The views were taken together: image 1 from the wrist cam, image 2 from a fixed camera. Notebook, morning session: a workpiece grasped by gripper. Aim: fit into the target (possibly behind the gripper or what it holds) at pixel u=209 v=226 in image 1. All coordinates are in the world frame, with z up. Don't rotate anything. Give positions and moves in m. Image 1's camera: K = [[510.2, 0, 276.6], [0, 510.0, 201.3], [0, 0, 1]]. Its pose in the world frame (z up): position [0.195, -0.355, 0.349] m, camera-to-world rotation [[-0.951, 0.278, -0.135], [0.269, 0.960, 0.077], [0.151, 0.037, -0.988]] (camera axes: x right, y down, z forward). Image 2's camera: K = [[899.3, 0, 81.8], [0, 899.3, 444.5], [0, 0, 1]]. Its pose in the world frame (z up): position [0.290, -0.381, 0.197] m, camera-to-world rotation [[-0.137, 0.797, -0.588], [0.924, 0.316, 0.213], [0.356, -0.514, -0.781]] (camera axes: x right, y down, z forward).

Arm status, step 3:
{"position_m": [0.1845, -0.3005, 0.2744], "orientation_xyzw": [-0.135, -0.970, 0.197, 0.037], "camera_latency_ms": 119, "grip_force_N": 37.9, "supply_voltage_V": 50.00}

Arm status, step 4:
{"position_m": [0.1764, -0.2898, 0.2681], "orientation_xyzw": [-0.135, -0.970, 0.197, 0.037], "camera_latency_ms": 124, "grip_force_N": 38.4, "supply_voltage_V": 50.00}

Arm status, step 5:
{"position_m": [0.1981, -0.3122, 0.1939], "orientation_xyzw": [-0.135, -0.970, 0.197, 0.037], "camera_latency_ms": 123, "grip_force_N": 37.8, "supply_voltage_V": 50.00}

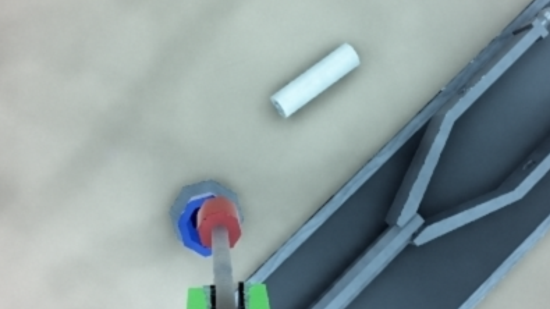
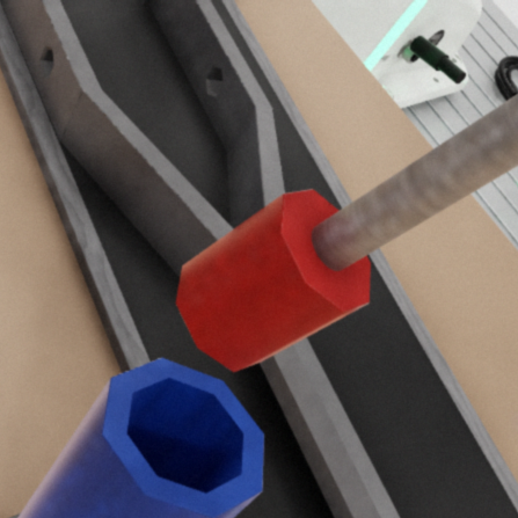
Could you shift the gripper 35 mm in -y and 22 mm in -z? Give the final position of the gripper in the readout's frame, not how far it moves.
[0.1981, -0.3472, 0.1719]
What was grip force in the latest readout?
37.8 N
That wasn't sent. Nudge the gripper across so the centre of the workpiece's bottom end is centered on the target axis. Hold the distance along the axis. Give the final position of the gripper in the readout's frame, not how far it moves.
[0.2038, -0.3064, 0.1939]
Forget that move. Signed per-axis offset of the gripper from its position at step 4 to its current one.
[0.0217, -0.0224, -0.0742]
